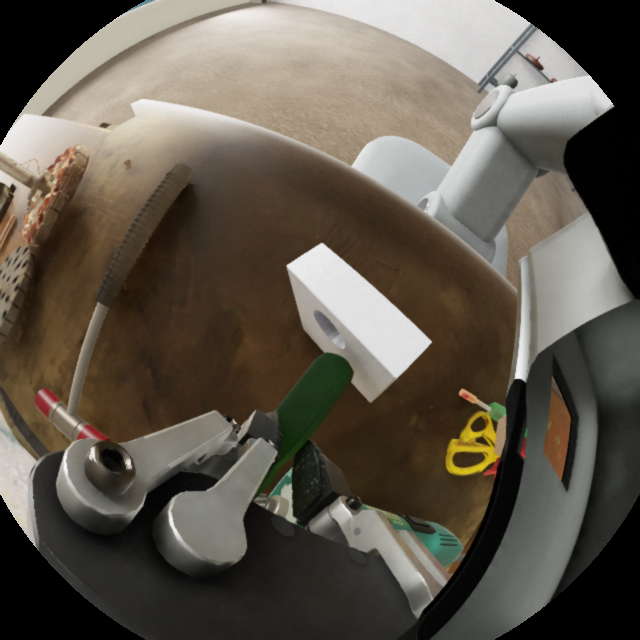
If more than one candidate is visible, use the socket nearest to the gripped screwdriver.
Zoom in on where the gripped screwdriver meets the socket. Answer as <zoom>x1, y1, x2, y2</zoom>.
<zoom>250, 240, 450, 440</zoom>
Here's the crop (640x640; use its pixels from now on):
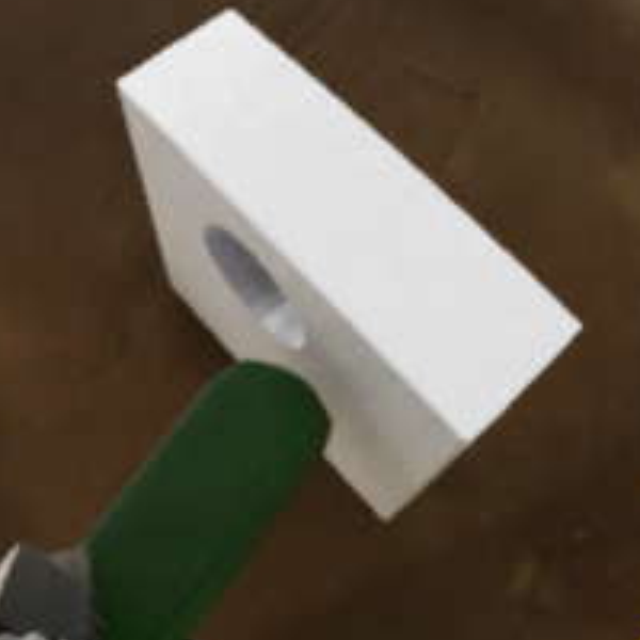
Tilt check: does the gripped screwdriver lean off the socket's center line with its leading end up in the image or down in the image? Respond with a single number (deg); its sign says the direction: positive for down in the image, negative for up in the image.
-11
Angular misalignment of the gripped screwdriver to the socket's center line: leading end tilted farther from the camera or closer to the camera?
farther
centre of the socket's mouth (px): (252, 286)
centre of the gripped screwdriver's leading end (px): (293, 387)
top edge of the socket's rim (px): (203, 226)
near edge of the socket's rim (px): (265, 268)
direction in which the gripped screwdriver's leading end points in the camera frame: [0.60, -0.67, 0.44]
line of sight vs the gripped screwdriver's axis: 68°
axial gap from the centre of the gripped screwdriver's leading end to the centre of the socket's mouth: 5.5 mm
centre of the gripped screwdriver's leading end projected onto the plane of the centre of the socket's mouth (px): (315, 368)
